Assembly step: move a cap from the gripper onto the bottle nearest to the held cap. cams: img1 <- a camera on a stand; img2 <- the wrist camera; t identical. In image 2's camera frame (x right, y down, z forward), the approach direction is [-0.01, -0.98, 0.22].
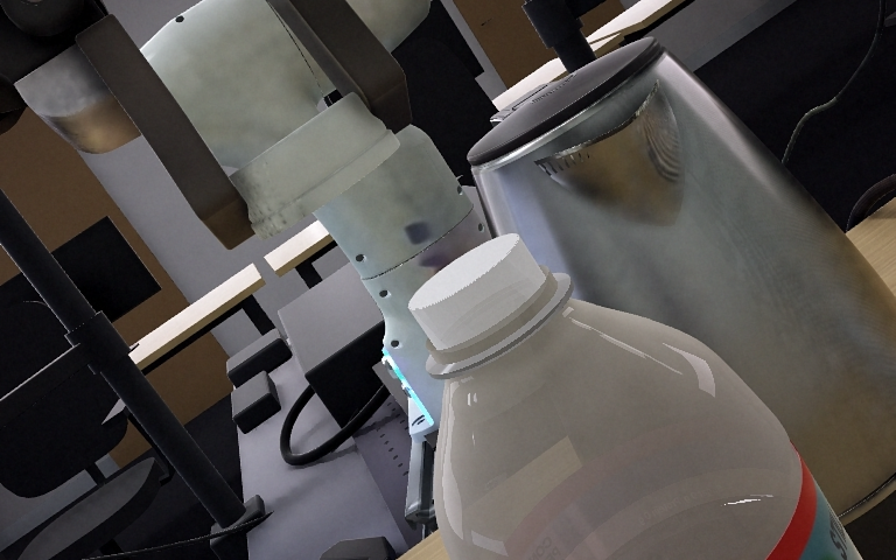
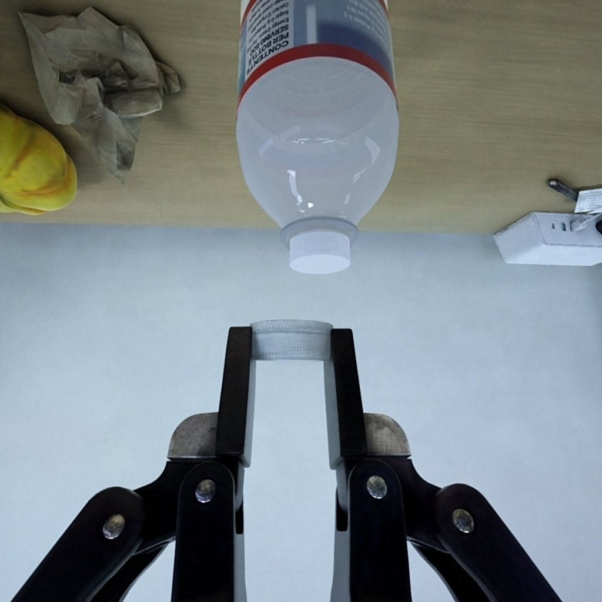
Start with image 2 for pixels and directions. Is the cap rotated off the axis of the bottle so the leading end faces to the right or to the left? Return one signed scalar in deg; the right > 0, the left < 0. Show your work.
Leading end at (291, 325)
10 mm back along its center line: (291, 355)
If it were straight, that would be at (291, 355)
The difference has a component of 0.5 px to the left
At about 3.03 px/mm, that's 0.5 / 3.03 = 0.2 mm
Its rear end leans asin(0.2 / 10) = 1° that way, so its leading end points to the right
Final answer: 1
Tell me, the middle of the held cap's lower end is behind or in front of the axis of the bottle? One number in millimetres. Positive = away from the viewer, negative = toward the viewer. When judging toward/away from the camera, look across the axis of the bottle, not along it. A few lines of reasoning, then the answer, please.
Image 2: leading end at (291, 325), bottle at (319, 265)
Image 1: leading end at (331, 192), bottle at (462, 270)
Let g be the gap along the axis, d the offset away from image 2's camera, and s the offset to the right in image 2
s ≈ -10.2 mm
In image 2 it looks 19.8 mm out along the axis: 0.95 g + 0.32 d + 0.01 s = 19.8
In image 1 it looks 22.9 mm out along the axis: 0.98 g - 0.2 d + 0.04 s = 22.9
Solving: g = 22.7 mm, d = -5.2 mm
Final answer: -5.2
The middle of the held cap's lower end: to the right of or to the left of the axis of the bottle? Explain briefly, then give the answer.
Leading end at (291, 325), bottle at (319, 265)
Gap along the axis ≈ 22.8 mm
Pushed straight on, it lands at (291, 261)
Its miss has a component of 28.5 px to the left
Scale that way ≈ 2.78 px/mm
Offset = 28.5 / 2.78 = 10.3 mm
Final answer: left
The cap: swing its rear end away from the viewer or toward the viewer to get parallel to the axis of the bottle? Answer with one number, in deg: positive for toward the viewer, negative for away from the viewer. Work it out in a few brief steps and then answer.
If it were straight, the cap would be seen about 82° from end-on
It's seen about 82° from end-on
Its rear end leans 82 - 82 = 0°
Final answer: 0
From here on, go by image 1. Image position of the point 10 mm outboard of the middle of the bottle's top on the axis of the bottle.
(430, 221)
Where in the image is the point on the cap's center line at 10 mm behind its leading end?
(295, 141)
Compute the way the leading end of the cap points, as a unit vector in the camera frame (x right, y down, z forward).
[0.55, 0.80, 0.22]
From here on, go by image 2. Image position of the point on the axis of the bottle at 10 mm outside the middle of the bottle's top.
(320, 291)
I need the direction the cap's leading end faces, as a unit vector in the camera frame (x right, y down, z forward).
[0.00, -0.98, 0.21]
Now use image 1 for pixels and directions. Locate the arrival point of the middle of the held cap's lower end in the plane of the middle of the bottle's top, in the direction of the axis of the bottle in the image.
(406, 303)
